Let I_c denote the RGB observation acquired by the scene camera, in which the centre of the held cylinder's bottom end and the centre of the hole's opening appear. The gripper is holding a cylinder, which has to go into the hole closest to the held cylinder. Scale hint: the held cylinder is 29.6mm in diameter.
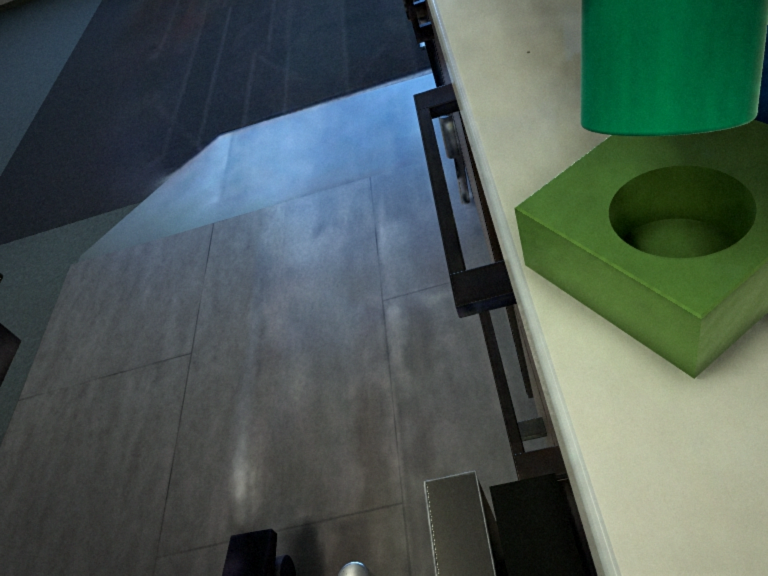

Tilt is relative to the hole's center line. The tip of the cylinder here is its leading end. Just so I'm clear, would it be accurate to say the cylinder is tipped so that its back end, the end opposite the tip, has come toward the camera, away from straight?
No
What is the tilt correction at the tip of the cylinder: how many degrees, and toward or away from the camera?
27° away from the camera
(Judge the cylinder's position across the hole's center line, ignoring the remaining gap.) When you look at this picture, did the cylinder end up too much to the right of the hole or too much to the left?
left
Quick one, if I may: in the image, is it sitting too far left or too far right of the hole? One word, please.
left
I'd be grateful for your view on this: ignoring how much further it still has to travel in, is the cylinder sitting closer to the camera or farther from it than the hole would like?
closer
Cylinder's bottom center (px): [664, 121]
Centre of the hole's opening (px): [679, 209]
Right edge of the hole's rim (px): [756, 208]
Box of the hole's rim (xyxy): [608, 165, 755, 258]
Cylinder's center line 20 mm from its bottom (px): [671, 3]
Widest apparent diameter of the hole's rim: 147 px
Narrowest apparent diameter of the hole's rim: 92 px
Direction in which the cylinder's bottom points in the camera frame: [0.11, 0.92, 0.38]
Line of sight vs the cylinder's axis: 80°
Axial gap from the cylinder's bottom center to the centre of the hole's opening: 32.0 mm
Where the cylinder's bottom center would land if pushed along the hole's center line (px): [659, 241]
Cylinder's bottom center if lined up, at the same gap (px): [687, 87]
